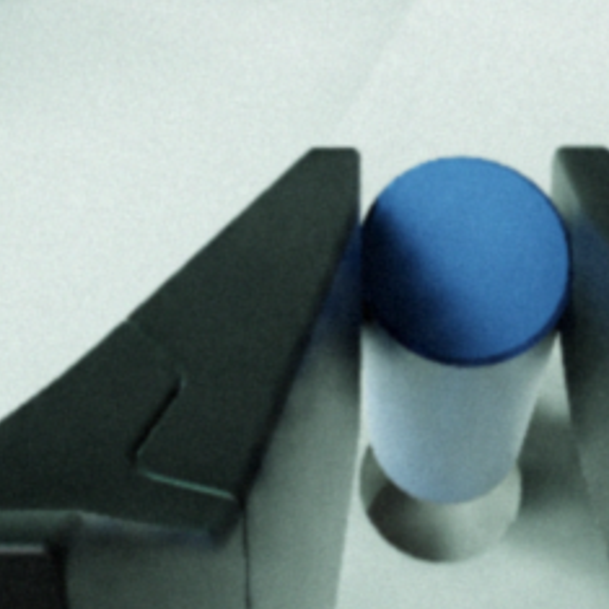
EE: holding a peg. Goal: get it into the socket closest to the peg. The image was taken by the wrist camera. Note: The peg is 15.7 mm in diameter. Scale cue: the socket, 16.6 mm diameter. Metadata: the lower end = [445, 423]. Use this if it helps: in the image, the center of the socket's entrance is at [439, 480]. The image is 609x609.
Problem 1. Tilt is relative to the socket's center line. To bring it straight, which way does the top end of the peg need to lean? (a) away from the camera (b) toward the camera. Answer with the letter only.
a

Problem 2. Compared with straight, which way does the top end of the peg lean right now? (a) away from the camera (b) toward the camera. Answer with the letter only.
b

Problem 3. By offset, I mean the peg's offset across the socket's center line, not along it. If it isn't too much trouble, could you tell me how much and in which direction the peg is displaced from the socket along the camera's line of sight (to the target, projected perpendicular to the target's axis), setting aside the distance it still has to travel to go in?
2 mm away from the camera

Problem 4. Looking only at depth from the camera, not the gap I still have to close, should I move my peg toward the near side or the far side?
Toward the near side.

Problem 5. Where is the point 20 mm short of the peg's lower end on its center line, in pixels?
[451, 368]

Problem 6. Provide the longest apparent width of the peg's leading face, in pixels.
161

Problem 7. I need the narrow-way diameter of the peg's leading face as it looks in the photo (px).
153

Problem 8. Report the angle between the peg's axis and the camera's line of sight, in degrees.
14

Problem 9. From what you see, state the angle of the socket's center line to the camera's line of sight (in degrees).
26

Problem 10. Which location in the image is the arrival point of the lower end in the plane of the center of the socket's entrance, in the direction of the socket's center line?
[443, 466]

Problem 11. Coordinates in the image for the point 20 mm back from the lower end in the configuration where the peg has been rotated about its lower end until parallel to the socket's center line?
[450, 316]

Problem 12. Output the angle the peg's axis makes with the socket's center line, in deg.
14
